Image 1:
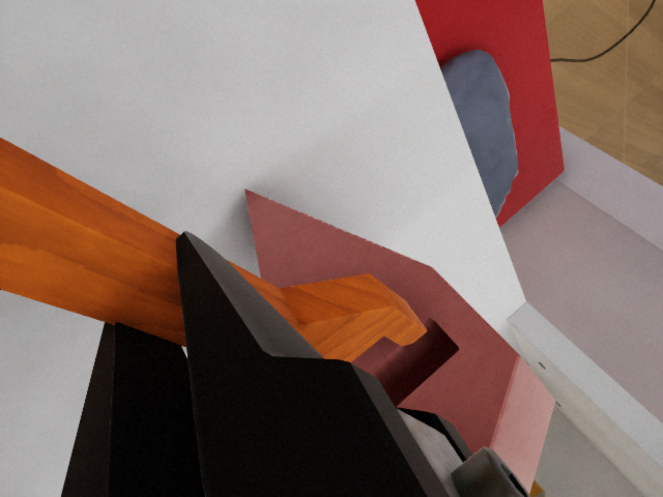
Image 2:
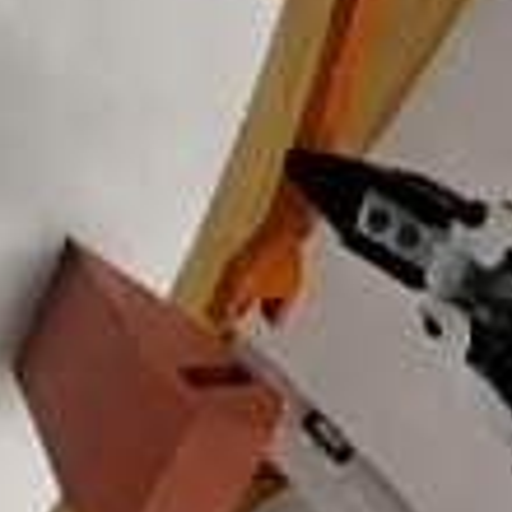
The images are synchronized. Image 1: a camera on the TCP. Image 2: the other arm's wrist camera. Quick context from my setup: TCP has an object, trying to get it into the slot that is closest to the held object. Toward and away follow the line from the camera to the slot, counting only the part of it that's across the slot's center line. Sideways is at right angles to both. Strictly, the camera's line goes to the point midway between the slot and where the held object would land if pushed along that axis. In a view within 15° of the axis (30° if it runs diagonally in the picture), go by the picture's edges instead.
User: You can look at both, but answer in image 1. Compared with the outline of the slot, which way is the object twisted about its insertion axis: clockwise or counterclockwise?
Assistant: It's twisted clockwise.
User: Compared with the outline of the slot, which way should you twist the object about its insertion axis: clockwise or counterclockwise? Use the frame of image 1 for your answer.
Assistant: Twist it counterclockwise.
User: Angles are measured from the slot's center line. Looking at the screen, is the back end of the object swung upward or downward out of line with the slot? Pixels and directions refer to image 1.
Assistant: downward
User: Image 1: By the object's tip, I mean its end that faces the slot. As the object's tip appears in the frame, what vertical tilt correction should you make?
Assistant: Tip tilted down
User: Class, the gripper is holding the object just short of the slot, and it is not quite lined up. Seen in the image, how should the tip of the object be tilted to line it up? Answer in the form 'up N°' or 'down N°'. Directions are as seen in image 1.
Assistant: down 2°
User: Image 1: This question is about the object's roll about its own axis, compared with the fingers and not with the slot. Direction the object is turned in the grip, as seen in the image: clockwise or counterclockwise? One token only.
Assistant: clockwise
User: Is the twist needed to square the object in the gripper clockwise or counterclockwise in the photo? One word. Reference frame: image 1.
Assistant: counterclockwise
